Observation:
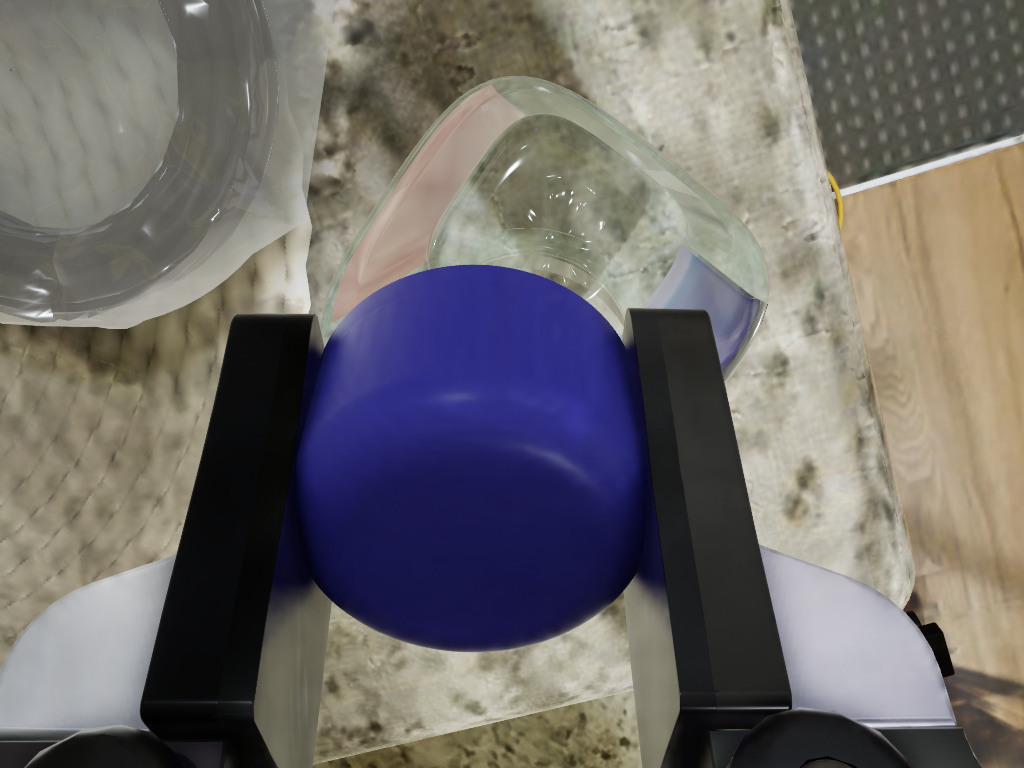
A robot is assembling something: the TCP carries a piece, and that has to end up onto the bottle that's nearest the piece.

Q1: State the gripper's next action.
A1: Tilt the piece's back end 5 degrees to the left and 22 degrees toward the top of the picture, pivoting on its leading end. Move the piece 3.7 mm to the right. Then push it straight on.
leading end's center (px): [476, 403]
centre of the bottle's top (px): [520, 385]
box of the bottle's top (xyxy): [405, 267, 639, 495]
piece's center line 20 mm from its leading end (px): [471, 555]
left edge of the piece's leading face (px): [317, 408]
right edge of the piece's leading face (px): [635, 398]
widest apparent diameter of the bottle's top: 235 px
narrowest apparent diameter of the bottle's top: 225 px
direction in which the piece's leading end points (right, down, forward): [-0.01, -0.59, 0.81]
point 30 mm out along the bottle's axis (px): [495, 483]
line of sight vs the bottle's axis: 15 degrees
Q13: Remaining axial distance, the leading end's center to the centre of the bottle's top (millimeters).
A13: Can't tell exactly when looking along the axis: roughly 0 to 11 mm. A look from the side would help.
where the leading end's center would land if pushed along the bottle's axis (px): [486, 380]
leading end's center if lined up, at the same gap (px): [514, 409]
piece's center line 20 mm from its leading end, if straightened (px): [447, 472]
